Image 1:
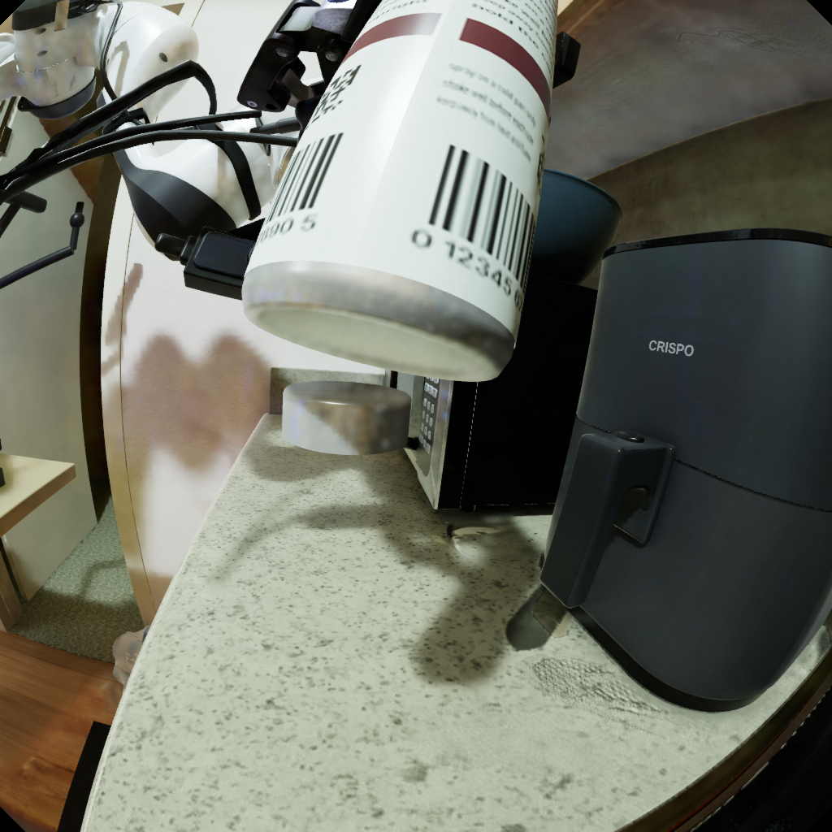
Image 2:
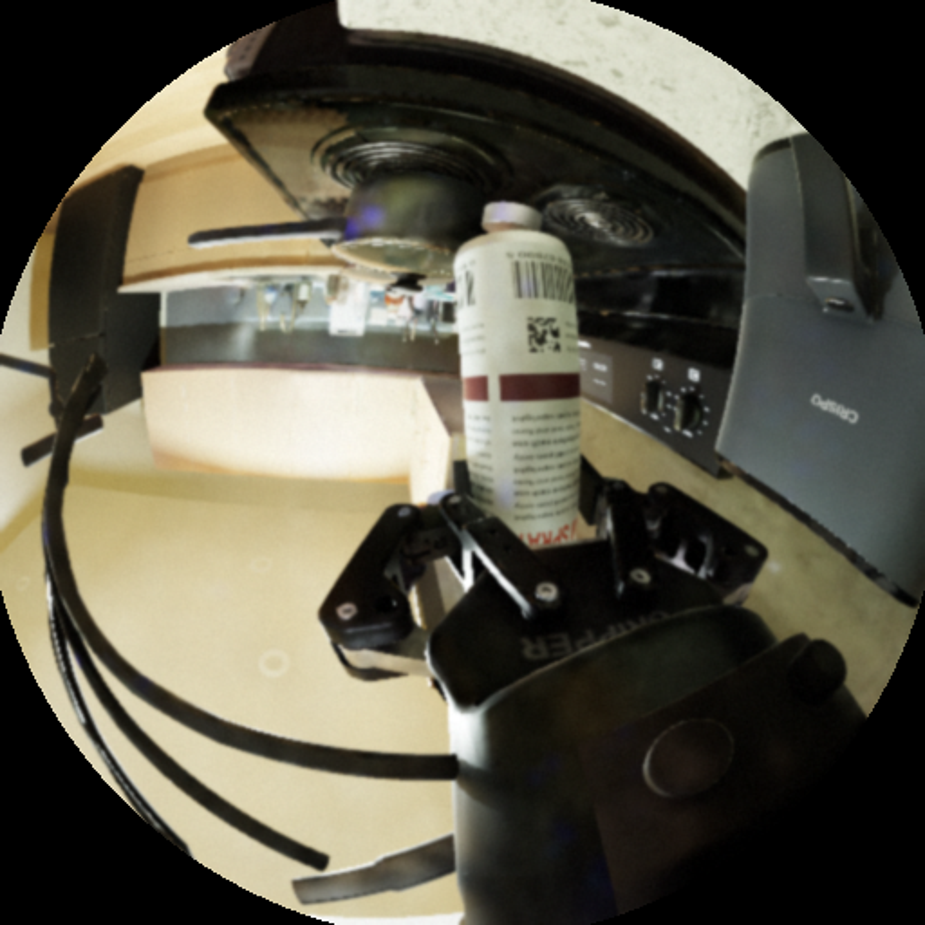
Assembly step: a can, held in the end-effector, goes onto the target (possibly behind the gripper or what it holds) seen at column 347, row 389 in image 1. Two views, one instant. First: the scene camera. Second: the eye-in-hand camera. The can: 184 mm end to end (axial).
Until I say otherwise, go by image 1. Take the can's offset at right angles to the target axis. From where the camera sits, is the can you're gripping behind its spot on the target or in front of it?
In front

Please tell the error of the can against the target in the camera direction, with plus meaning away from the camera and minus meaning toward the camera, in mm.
-3 mm

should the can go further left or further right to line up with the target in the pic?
further left

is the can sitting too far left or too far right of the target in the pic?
too far right

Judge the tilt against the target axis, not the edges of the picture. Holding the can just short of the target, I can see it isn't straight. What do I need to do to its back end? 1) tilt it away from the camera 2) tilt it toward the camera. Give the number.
2

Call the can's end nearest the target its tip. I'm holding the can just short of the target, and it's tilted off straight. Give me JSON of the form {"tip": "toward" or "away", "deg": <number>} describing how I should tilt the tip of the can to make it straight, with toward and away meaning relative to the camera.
{"tip": "away", "deg": 12.2}

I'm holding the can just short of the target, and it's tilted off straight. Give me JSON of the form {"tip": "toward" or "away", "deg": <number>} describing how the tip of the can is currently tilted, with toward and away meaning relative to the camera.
{"tip": "toward", "deg": 12.2}

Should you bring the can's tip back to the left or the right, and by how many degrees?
The right, 9.0°

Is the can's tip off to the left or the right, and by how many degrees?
The left, 9.0°
